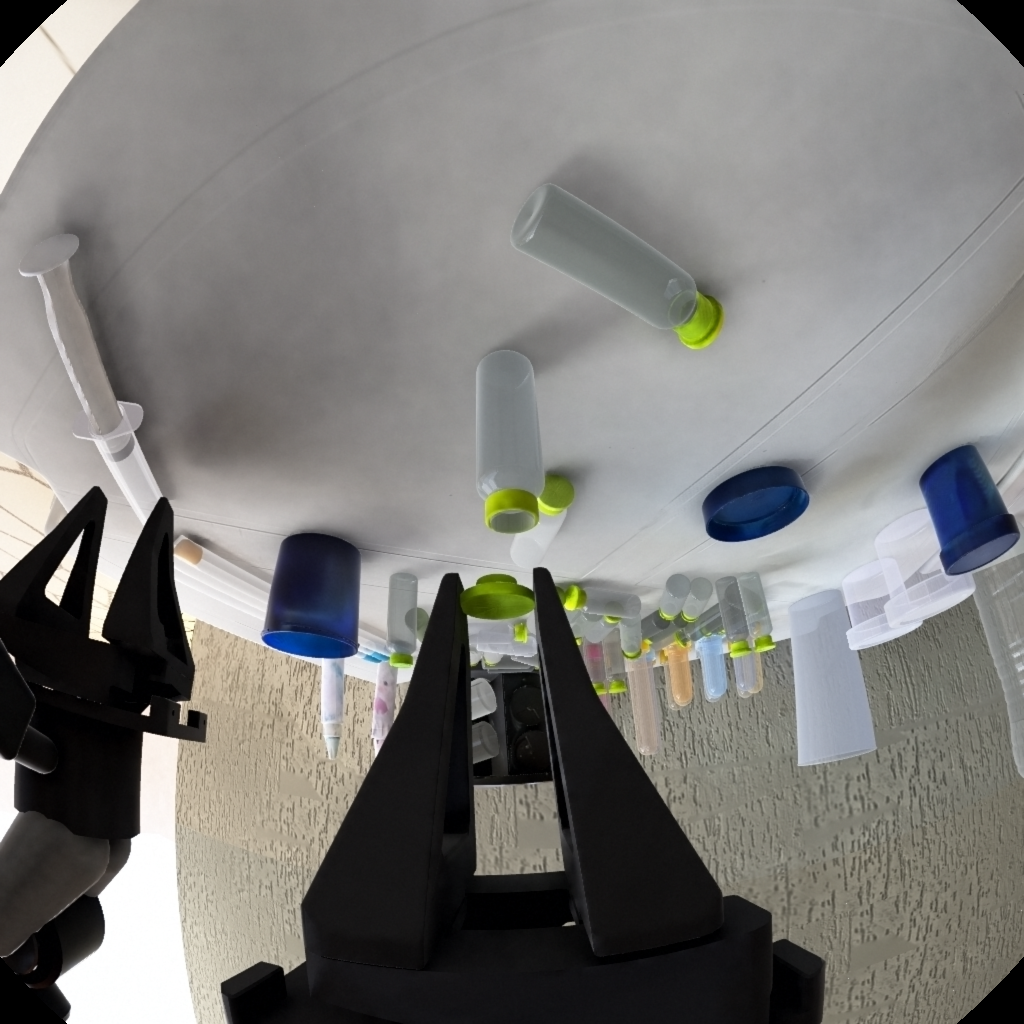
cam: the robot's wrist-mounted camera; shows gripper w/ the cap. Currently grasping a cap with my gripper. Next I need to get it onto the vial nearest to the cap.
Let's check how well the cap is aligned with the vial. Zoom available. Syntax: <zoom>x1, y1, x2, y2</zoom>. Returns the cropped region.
<zoom>400, 460, 600, 660</zoom>
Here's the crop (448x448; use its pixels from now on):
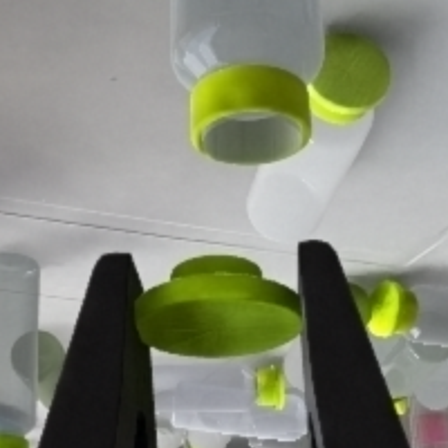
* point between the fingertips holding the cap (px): [217, 267]
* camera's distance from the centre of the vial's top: 12.2 cm
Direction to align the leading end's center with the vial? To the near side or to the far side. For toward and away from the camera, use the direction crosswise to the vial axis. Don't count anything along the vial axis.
far side
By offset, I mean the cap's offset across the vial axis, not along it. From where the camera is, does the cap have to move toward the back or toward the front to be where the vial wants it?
back
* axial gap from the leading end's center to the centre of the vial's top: 18.6 mm
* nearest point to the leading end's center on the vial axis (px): [260, 288]
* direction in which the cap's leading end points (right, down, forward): [-0.05, -0.85, 0.53]
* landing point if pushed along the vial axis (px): [210, 118]
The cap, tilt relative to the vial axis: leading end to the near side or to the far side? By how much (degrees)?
far side, 1.7°
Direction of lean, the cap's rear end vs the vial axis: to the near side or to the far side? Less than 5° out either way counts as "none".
none
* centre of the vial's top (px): [251, 138]
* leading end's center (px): [216, 272]
